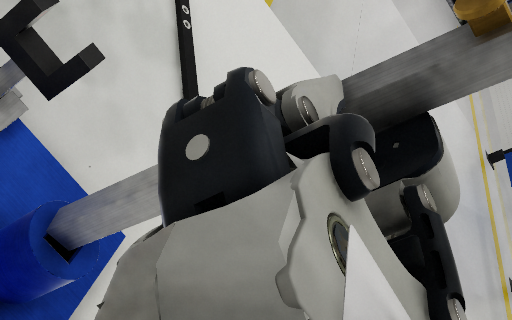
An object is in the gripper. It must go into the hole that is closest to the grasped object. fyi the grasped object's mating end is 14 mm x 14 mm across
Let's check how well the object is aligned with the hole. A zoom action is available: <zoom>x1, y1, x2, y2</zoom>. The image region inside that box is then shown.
<zoom>0, 160, 130, 290</zoom>
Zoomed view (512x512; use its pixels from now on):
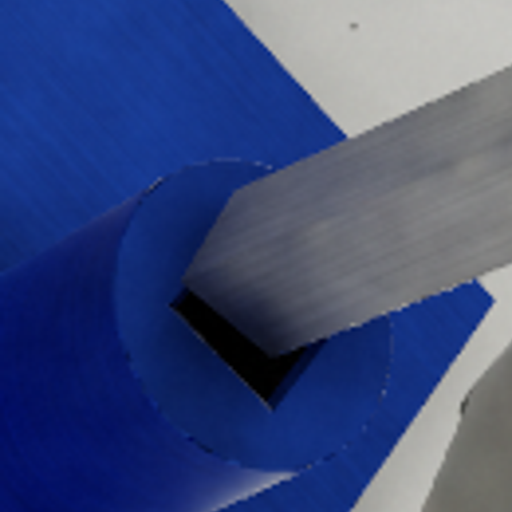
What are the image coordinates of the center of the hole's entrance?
x=260, y=311
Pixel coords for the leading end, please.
x=252, y=274
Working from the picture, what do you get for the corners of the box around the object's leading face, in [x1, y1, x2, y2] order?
[176, 188, 323, 361]
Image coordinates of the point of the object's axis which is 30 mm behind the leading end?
x=434, y=197
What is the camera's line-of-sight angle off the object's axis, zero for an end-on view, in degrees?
40 deg
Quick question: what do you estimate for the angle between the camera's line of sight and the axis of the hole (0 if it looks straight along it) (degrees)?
40 deg
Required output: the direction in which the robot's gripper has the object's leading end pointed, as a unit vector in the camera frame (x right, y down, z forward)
[-0.80, 0.33, 0.51]
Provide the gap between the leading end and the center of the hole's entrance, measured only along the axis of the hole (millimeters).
1.2 mm
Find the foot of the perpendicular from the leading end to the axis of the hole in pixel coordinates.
x=267, y=307
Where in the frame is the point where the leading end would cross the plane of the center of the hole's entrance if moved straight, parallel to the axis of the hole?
x=245, y=278
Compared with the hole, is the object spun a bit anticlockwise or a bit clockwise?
anticlockwise
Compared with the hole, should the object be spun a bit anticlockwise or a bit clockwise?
clockwise
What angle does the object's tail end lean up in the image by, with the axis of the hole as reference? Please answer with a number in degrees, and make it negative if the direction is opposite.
-4
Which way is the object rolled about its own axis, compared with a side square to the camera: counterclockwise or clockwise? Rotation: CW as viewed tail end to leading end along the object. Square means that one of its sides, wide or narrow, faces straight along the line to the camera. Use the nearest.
counterclockwise
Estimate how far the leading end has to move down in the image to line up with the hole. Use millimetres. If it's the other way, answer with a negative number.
+4.0
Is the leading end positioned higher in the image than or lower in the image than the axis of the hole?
higher
